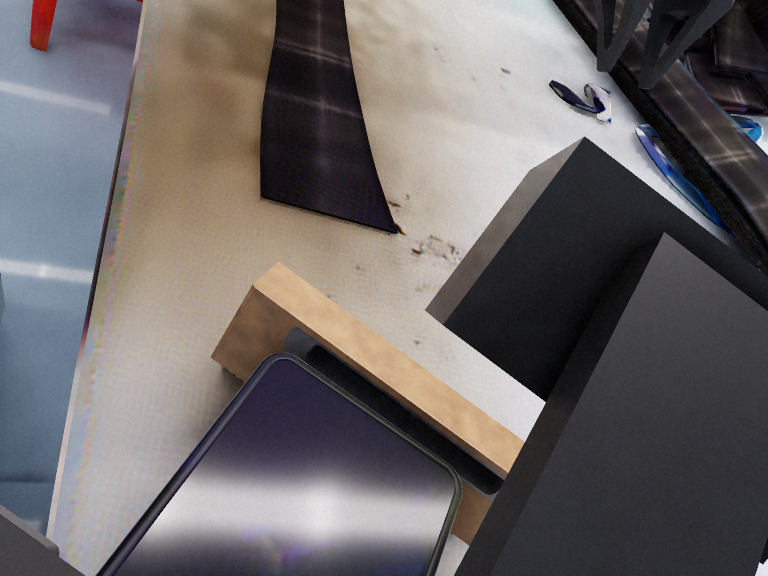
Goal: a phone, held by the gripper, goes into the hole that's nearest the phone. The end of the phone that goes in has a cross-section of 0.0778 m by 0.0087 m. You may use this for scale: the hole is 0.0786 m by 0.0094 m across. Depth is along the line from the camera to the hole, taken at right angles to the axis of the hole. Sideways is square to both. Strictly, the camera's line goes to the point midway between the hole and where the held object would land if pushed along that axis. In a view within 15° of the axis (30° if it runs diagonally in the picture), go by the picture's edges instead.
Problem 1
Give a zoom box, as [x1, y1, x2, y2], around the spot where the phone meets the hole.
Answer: [190, 156, 610, 576]
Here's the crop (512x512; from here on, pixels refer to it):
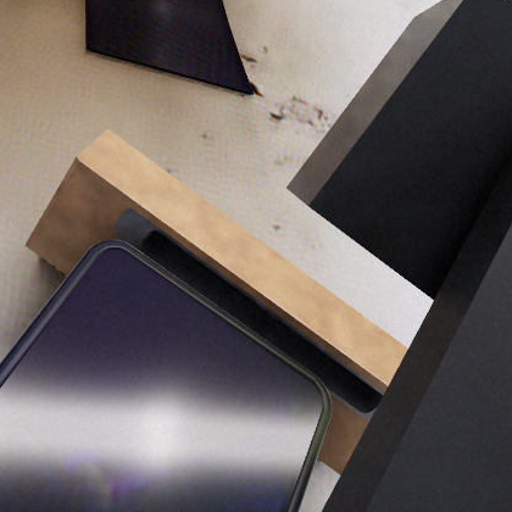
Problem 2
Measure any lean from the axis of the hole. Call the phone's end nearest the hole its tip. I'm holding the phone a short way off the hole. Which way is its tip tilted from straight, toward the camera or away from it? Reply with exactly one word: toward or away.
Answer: toward
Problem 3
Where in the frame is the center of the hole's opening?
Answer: [260, 322]
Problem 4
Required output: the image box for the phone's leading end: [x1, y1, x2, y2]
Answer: [109, 233, 330, 393]
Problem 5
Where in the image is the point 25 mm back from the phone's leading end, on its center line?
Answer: [179, 388]
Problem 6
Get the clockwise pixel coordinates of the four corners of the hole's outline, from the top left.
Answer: [152, 227], [387, 398], [366, 416], [137, 249]
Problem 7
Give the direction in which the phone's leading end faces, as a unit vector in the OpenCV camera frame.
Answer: [0.37, -0.58, 0.73]
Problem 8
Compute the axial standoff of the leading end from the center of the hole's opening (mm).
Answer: 2.9 mm
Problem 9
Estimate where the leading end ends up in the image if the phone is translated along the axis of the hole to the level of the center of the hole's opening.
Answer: [222, 309]
